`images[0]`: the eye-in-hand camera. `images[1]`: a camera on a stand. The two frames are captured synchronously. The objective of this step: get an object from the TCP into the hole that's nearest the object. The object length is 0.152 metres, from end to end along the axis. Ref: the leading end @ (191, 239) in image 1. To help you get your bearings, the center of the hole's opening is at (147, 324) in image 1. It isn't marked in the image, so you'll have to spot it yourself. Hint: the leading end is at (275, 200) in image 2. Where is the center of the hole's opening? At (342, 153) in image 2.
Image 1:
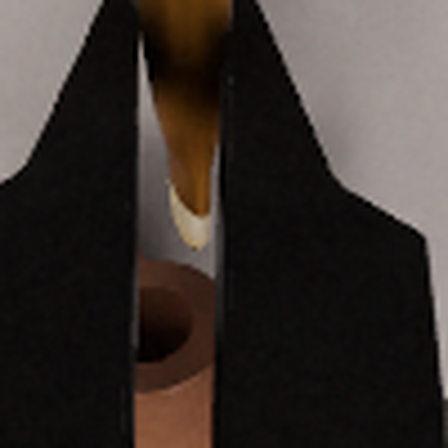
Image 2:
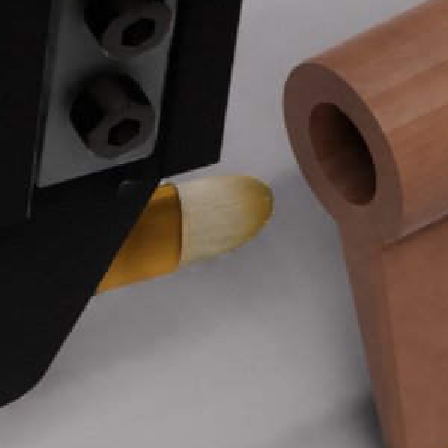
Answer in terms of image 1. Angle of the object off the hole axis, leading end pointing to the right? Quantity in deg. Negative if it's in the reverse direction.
-6
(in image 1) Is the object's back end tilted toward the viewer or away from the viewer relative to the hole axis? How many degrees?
Toward, 9°
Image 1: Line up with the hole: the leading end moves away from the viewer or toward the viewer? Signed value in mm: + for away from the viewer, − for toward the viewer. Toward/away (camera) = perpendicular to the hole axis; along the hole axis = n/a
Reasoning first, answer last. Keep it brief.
Image 1: leading end at (191, 239), hole at (147, 324)
Image 2: leading end at (275, 200), hole at (342, 153)
Let g be the gap along the axis, d the offset away from image 1's camera, and s the offset to the right in image 1
s ≈ 5.8 mm
In image 1 it looks 6.6 mm out along the axis: 0.61 g + 0.79 d - 0.03 s = 6.6
In image 2 it looks 6.2 mm out along the axis: 0.89 g + 0.31 d + 0.33 s = 6.2
Solving: g = 2.5 mm, d = 6.6 mm
Answer: -6.6
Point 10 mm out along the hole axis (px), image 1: (128, 256)
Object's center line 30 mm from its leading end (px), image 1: (184, 32)
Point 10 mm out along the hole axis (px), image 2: (237, 206)
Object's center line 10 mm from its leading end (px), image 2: (164, 229)
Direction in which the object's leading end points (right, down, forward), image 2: [0.82, -0.22, 0.53]
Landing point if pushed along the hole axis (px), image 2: (301, 187)
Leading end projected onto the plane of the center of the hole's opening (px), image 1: (194, 255)
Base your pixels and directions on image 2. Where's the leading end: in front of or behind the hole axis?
Behind
